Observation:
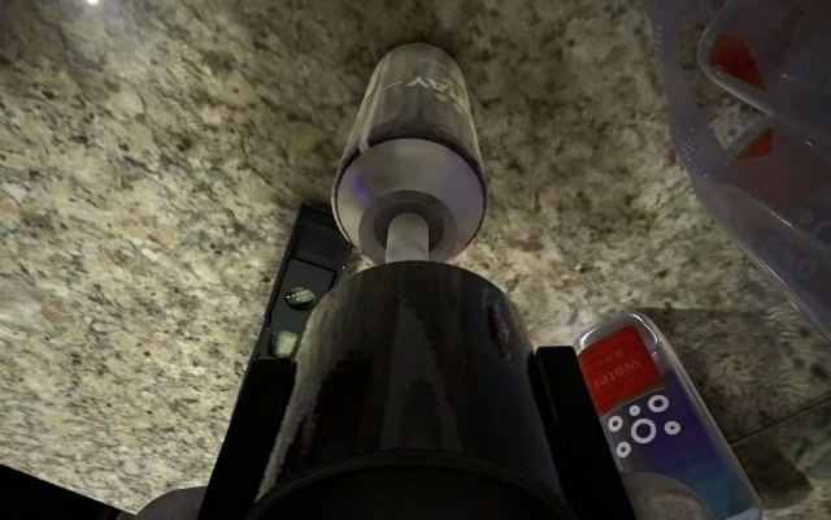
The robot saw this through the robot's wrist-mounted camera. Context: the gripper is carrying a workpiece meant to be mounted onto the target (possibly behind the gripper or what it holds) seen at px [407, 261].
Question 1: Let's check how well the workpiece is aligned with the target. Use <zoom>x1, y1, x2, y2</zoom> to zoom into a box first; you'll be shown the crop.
<zoom>220, 130, 610, 520</zoom>
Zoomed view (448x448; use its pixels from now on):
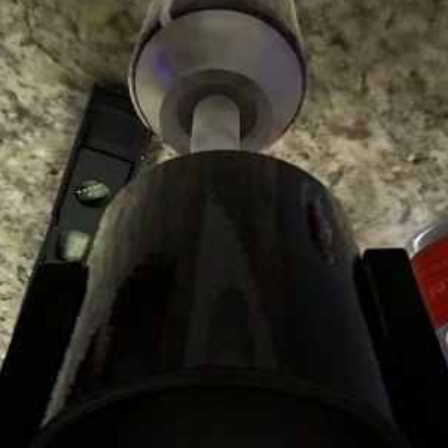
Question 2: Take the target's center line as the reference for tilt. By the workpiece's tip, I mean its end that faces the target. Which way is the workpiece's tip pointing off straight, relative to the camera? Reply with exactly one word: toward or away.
away
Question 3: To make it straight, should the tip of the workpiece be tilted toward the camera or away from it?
The tip should be tilted 6.0° toward the camera.
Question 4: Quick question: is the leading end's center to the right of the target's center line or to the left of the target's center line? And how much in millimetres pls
right, 3.1 mm
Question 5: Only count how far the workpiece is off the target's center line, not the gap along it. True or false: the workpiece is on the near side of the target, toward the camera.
False
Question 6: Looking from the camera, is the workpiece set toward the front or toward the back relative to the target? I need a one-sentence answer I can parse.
It is set toward the back.
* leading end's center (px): (225, 263)
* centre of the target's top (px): (215, 151)
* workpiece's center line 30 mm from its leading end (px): (223, 393)
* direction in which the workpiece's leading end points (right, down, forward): [0.01, -0.48, 0.87]
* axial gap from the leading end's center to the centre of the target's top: 31.7 mm
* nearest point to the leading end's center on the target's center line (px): (210, 245)
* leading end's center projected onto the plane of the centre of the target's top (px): (227, 167)
